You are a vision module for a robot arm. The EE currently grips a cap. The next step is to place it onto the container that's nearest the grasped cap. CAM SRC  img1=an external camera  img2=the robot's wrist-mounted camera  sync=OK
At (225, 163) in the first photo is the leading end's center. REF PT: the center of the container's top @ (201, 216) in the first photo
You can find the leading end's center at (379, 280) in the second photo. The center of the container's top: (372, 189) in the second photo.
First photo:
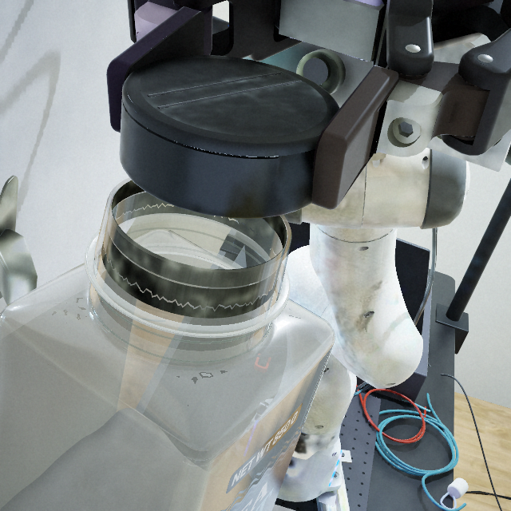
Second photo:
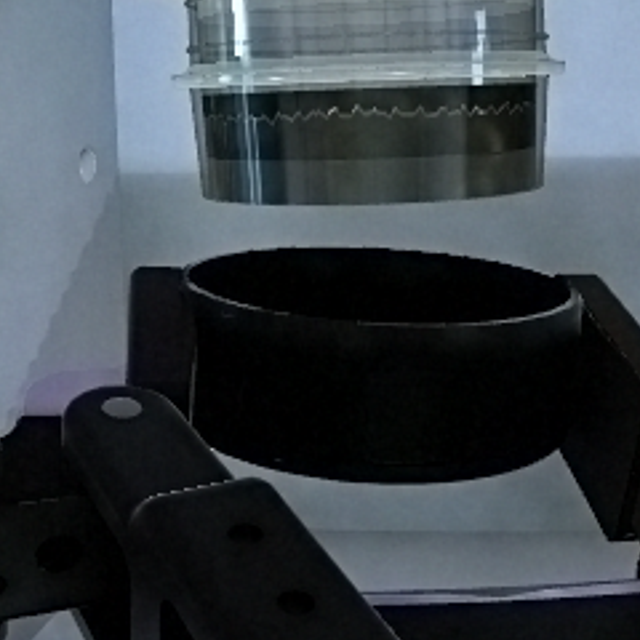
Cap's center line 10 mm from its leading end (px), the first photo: (229, 128)
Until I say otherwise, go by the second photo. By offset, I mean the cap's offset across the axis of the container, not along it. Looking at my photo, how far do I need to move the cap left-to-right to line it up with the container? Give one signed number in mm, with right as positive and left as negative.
-0.7 mm
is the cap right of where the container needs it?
yes
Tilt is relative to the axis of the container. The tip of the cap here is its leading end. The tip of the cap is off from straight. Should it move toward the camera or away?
away
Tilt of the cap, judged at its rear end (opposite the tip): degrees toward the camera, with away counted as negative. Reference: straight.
-2.1°
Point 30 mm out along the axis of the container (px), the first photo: (224, 110)
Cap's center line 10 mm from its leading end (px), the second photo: (375, 352)
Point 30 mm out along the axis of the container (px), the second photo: (376, 395)
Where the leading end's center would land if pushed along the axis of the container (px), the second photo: (377, 196)
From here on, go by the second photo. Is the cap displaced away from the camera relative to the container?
No
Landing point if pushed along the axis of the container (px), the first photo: (216, 200)
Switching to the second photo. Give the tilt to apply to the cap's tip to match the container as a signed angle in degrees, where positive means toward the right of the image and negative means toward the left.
-4.6°
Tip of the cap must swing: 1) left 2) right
1
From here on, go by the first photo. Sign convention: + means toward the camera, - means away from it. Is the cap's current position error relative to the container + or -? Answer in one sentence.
The error is -.
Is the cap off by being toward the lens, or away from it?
Away from the lens, 10.2 mm.
